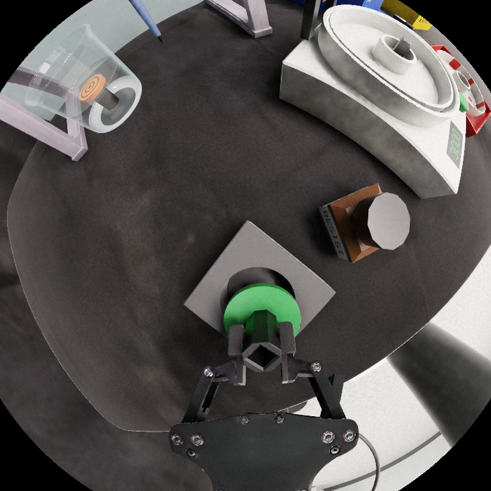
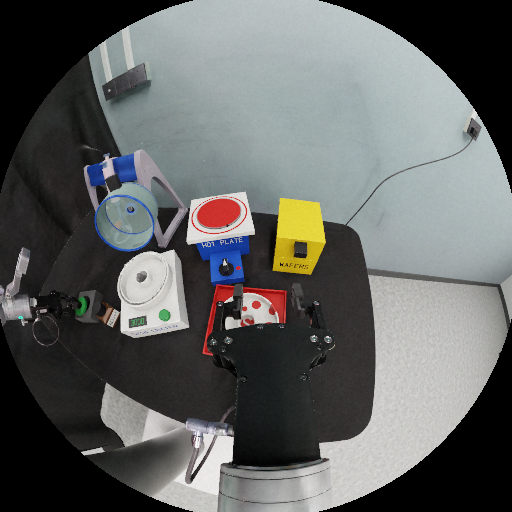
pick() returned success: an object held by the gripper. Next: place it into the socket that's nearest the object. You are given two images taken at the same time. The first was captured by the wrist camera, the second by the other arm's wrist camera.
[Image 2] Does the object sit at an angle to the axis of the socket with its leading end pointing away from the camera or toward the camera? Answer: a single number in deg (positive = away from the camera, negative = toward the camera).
0
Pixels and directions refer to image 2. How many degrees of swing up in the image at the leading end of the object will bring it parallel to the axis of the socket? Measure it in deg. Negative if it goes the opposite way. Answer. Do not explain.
-1
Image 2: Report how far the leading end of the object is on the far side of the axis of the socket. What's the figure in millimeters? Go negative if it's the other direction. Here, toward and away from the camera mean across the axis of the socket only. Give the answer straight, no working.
+1.7
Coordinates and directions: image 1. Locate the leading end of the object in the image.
[262, 317]
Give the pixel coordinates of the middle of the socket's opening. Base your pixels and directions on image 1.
[257, 304]
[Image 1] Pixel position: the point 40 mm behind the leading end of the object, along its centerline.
[261, 349]
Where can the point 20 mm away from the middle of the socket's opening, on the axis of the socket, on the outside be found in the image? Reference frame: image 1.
[256, 315]
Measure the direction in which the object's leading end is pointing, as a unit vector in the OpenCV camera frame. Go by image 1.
[0.08, -0.10, 0.99]
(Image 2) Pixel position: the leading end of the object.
[81, 306]
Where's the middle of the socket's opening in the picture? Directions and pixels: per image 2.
[84, 304]
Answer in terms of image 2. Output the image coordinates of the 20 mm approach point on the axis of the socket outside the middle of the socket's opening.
[79, 301]
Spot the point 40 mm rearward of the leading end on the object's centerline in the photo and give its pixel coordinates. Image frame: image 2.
[72, 300]
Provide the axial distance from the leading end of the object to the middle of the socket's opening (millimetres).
4.3 mm
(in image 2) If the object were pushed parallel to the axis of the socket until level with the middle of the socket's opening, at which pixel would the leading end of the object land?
[82, 307]
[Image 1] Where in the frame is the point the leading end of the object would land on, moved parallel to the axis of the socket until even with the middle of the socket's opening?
[262, 315]
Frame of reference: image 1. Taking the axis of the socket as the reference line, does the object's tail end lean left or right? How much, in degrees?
right, 1°
